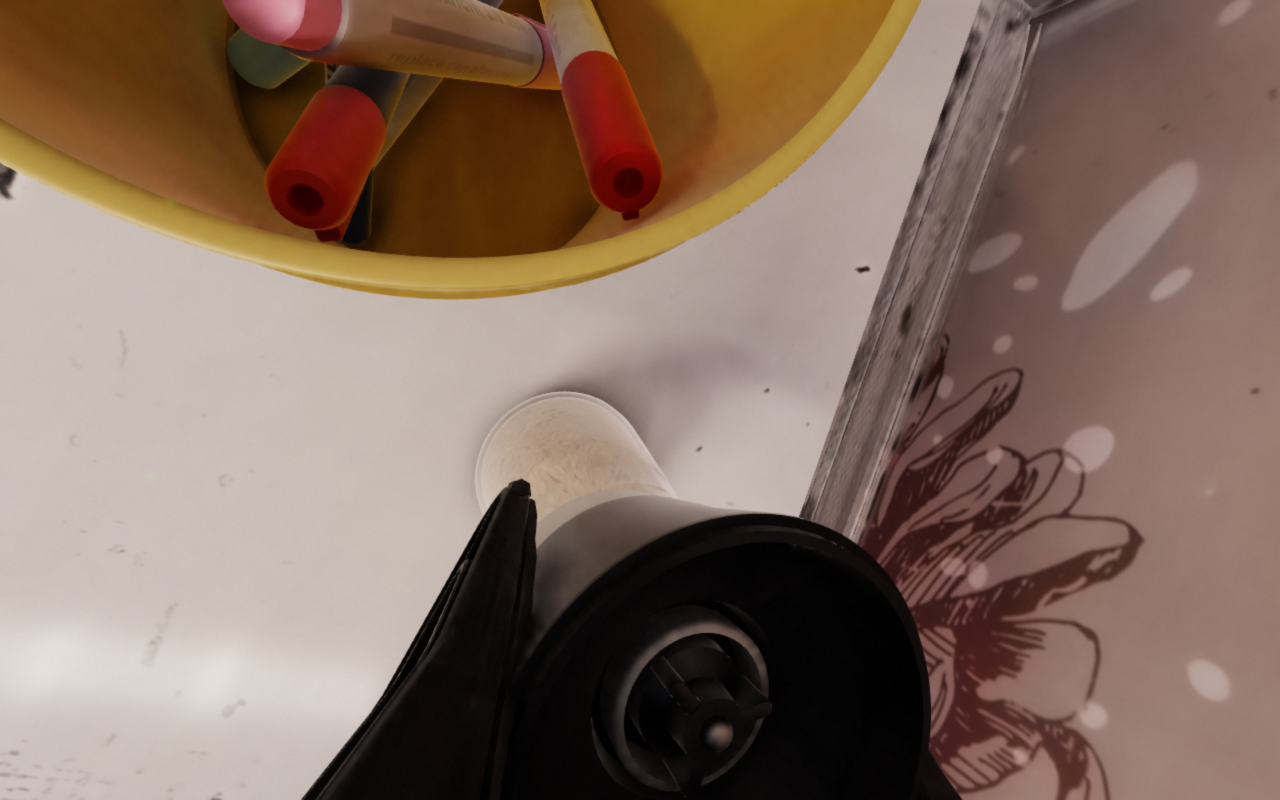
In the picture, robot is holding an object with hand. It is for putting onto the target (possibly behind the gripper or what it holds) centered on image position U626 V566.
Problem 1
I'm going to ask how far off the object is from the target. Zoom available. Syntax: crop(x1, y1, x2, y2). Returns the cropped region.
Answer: crop(260, 210, 850, 800)
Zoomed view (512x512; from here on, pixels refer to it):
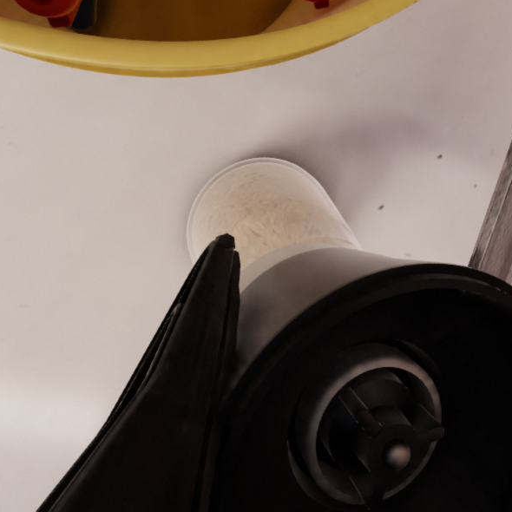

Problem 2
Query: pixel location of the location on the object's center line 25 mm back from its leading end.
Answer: [341, 384]

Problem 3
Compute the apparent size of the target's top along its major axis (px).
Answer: 153

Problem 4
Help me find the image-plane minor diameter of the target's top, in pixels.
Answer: 133

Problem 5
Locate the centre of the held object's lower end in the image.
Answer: [303, 336]

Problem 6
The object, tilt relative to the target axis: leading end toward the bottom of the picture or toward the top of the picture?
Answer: down

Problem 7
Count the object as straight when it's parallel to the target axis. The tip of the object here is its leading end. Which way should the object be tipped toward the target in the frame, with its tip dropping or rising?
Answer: rising

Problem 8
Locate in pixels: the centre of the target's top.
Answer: [318, 309]

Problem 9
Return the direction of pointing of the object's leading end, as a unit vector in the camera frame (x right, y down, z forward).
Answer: [-0.34, -0.06, 0.94]

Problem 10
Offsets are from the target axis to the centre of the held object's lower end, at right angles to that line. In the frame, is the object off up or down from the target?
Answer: down

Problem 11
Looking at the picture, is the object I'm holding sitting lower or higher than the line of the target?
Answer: lower

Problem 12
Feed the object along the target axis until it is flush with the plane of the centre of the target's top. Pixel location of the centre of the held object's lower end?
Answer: [294, 319]

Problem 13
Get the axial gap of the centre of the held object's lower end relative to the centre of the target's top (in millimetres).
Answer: 9.9

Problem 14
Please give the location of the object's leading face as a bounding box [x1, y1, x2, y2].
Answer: [206, 242, 389, 430]

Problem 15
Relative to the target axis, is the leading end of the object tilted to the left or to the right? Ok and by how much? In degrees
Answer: 2° left

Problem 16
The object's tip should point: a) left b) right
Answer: b
